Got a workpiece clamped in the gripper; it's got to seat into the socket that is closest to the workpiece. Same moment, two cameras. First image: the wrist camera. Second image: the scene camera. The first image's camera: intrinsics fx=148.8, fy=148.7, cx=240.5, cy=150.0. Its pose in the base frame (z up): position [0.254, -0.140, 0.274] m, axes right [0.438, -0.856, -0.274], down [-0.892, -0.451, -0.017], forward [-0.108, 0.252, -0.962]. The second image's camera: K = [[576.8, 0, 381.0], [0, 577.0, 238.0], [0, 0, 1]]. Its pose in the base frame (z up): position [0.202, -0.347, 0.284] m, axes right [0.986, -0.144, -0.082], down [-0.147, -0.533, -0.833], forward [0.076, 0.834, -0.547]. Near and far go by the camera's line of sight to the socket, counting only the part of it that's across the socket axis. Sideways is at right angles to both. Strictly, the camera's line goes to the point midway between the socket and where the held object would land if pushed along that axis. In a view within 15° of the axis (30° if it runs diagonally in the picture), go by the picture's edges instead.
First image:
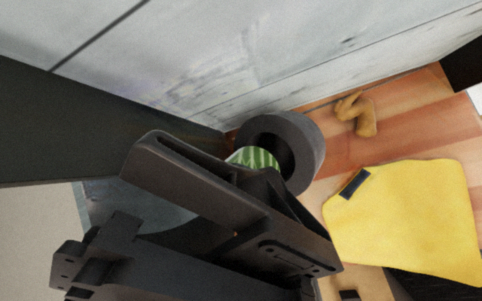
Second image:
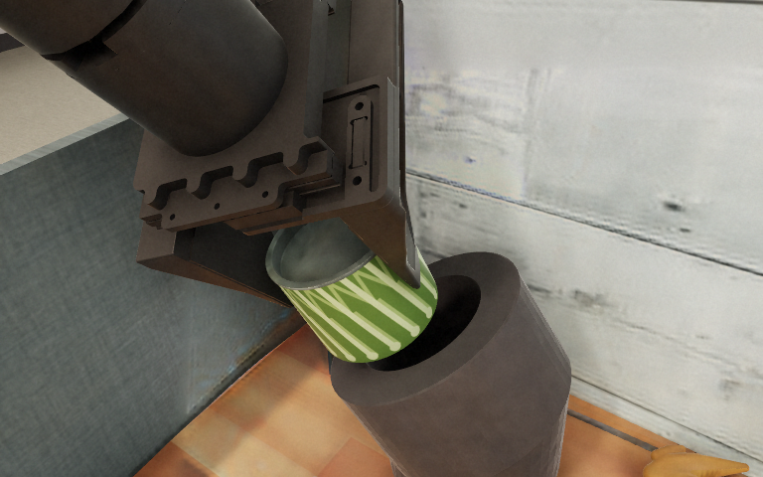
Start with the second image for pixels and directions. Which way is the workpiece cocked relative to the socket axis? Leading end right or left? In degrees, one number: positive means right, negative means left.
-3
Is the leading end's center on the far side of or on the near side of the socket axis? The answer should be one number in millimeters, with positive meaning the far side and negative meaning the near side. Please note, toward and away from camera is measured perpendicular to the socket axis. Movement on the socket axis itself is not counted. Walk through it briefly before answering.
The second image: leading end at (378, 309), socket at (419, 320)
The first image: leading end at (253, 170), socket at (267, 159)
Let g be the gap along the axis, d the offset away from the second image's camera, and s the offset to the right in the second image
s ≈ -14.3 mm
In the second image it looks 16.5 mm out along the axis: 0.88 g + 0.48 d + 0.01 s = 16.5
In the first image it looks 1.9 mm across the axis (down is positive): -0.77 d - 0.63 s = 1.9
Solving: g = 13.9 mm, d = 9.2 mm
Answer: 9.2
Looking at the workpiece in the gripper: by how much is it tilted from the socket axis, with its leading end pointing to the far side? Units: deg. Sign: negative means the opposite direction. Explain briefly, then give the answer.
If it were straight, the workpiece would be seen about 65° from end-on
It's seen about 48° from end-on
Its tail end leans 65 - 48 = 17° to the near side, so its leading end points to the far side
Answer: 17
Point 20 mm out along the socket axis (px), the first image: (258, 165)
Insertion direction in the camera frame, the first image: [0.61, -0.28, 0.74]
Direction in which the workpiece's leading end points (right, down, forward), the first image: [0.35, -0.31, 0.88]
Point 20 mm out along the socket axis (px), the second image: (399, 290)
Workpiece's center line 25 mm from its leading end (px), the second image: (357, 277)
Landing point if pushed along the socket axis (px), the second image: (392, 329)
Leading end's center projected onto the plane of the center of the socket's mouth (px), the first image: (259, 166)
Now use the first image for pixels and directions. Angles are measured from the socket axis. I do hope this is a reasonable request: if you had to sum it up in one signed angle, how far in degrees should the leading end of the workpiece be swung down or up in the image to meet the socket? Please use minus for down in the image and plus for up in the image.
-11°
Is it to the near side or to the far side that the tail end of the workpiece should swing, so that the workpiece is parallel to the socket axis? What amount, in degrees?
13 deg to the far side
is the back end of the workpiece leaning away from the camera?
no
